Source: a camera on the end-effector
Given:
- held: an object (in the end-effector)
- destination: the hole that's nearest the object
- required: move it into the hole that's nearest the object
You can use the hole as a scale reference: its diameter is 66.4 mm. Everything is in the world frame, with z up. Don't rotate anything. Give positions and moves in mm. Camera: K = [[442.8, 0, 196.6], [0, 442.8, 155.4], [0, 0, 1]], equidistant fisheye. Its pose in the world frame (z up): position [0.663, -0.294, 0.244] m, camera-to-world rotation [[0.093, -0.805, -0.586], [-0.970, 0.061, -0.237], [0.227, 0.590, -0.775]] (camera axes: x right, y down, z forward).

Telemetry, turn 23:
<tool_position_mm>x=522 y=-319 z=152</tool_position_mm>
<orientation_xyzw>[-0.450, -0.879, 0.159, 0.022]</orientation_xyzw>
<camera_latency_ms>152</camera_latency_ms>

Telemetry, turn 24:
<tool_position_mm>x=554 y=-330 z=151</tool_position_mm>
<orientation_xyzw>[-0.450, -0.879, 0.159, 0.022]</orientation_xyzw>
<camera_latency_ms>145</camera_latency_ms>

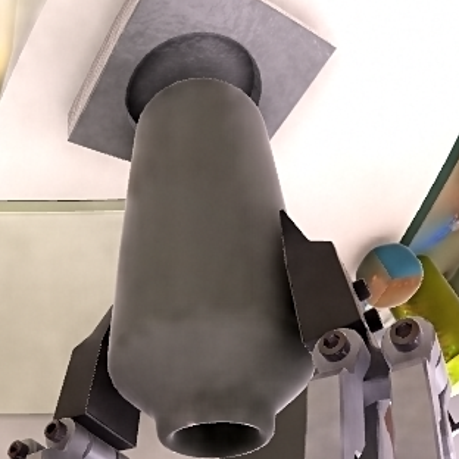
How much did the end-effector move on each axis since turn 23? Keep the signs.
x=32 y=-11 z=-1
